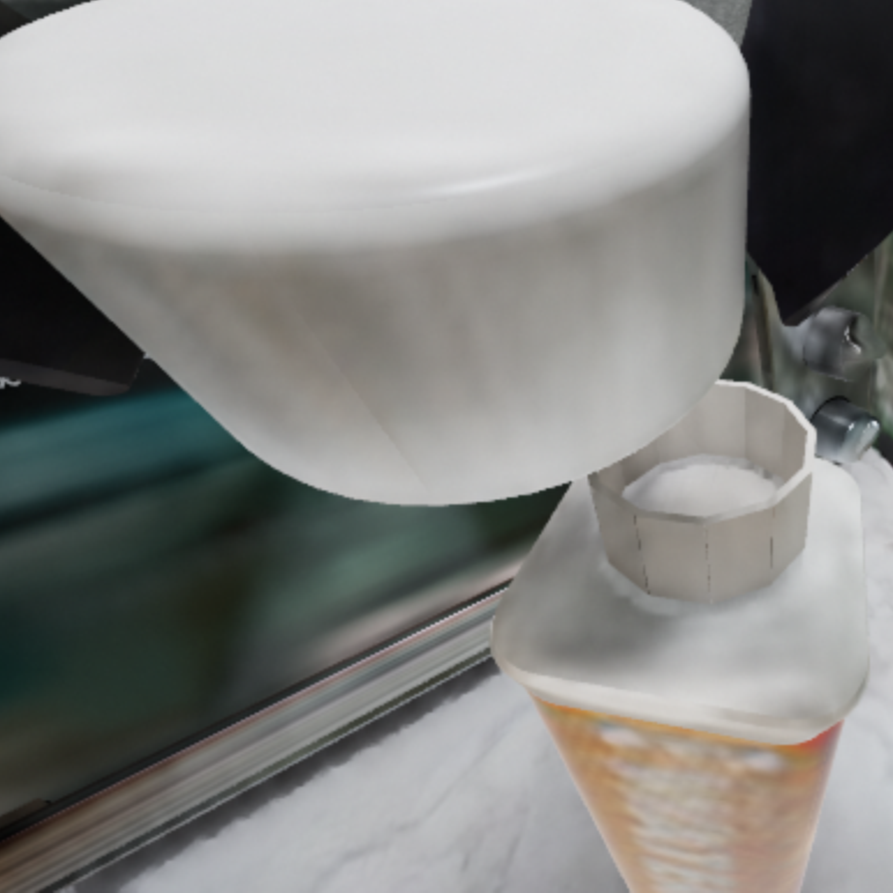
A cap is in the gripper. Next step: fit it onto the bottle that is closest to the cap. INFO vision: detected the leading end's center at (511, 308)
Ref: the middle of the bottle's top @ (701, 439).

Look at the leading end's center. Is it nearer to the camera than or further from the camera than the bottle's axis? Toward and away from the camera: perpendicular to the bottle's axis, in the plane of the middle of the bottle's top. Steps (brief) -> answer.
Leading end at (511, 308), bottle at (701, 439)
Gap along the axis ≈ 30.8 mm
Pushed straight on, it lands at (577, 539)
Its miss has a component of 76.8 px nearer to the camera
Scale that way ≈ 4.66 px/mm
Offset = 76.8 / 4.66 = 16.5 mm
=> Nearer
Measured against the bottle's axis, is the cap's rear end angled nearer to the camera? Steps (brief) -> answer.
If it were straight, the cap would be seen about 69° from end-on
It's seen about 54° from end-on
Its rear end leans 69 - 54 = 15° nearer to the camera, so its leading end points further from the camera
=> Yes
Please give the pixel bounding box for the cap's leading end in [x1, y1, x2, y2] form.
[231, 193, 741, 514]
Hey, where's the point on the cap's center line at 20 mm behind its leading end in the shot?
(418, 42)
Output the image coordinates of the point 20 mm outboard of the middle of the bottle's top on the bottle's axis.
(693, 321)
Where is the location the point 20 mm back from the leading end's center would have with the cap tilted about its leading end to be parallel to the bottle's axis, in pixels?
(430, 30)
